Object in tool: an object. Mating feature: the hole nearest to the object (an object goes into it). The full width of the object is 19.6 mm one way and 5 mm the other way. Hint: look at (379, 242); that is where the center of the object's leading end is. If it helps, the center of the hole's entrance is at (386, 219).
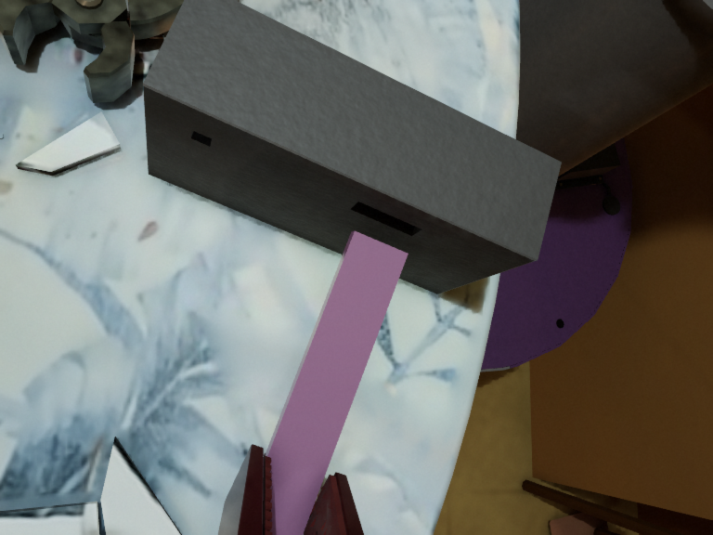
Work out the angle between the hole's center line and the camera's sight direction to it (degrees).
68

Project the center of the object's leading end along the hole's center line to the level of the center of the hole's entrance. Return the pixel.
(387, 219)

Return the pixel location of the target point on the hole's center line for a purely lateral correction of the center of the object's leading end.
(378, 242)

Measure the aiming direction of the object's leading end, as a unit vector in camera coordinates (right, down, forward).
[0.36, -0.93, 0.10]

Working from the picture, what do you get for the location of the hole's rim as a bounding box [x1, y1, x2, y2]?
[350, 201, 422, 236]

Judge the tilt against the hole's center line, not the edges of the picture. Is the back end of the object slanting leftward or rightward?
It slants leftward.

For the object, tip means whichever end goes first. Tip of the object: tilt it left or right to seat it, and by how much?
Left by 3°

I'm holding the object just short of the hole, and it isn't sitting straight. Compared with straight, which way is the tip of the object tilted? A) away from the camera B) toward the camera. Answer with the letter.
B

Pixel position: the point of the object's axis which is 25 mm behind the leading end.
(352, 313)

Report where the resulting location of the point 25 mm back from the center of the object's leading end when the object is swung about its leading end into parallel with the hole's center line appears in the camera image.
(356, 312)

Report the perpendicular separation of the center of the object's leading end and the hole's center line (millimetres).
0.5
